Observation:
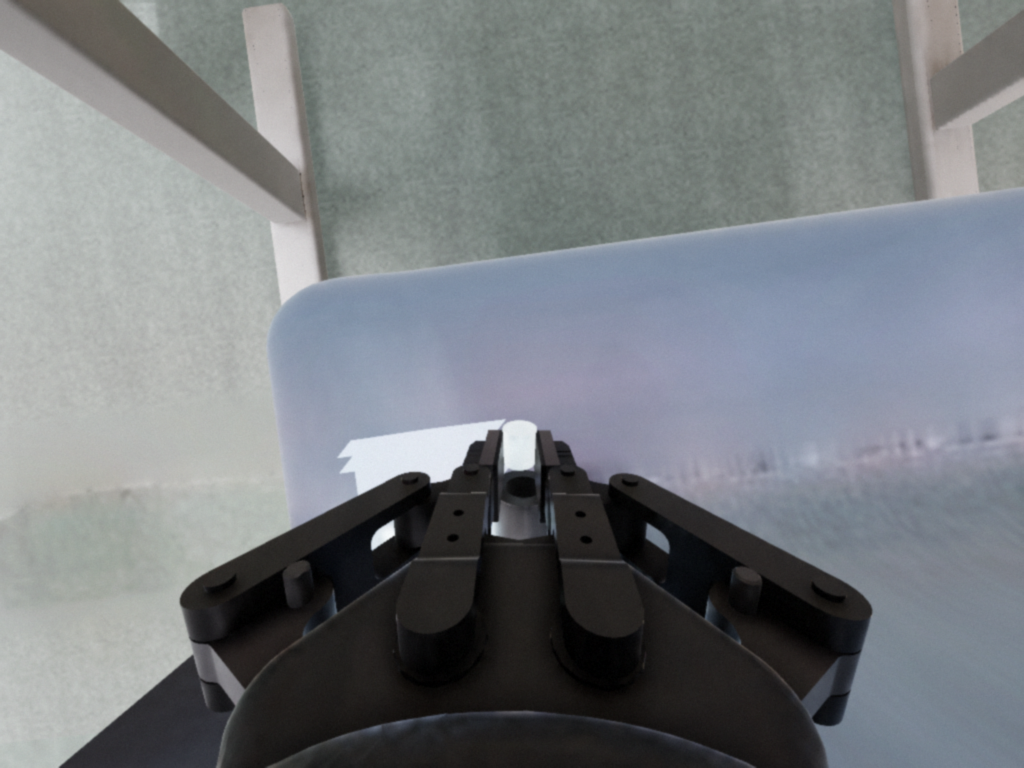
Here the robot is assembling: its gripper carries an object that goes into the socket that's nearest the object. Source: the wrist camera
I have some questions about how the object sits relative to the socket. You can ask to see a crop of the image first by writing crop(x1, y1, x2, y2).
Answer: crop(450, 420, 580, 550)
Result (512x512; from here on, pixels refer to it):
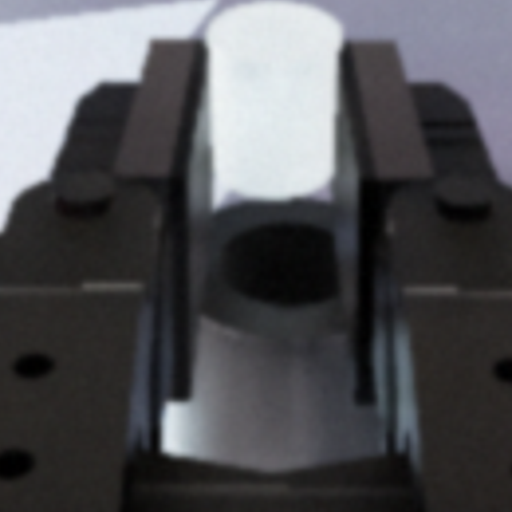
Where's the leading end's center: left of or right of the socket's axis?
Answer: left
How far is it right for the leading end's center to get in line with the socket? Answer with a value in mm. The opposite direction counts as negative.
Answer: 1.9
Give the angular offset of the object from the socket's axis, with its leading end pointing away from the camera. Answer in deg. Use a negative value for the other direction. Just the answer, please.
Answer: 1.0
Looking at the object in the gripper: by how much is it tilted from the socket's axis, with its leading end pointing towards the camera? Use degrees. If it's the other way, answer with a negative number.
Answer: -1.0
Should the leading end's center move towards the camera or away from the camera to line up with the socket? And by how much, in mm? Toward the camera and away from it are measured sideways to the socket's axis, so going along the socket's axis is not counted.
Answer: 8.1 mm towards
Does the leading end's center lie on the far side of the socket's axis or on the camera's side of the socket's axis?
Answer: far side
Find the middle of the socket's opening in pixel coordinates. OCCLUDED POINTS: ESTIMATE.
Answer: (289, 262)
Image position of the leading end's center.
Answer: (274, 168)
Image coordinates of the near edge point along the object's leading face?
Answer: (273, 203)
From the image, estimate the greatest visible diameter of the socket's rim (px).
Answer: 141
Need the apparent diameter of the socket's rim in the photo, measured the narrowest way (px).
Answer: 83
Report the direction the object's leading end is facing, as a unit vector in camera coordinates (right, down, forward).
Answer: [0.00, 0.94, 0.33]
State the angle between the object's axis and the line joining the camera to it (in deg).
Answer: 57.9
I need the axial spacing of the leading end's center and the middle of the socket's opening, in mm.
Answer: 6.6
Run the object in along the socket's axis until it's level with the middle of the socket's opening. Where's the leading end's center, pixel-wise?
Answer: (273, 219)
